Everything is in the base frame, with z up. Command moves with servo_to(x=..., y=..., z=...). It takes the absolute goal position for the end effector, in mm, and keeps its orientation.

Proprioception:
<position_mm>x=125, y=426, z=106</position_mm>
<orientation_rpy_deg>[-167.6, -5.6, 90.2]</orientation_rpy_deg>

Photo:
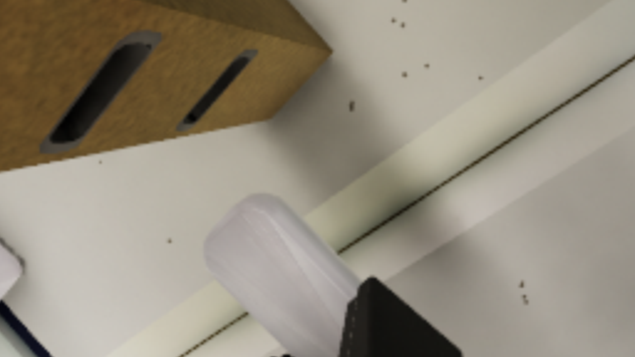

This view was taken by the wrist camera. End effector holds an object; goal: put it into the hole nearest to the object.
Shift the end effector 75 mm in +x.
servo_to(x=200, y=426, z=106)
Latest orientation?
[-167.6, -5.6, 90.2]
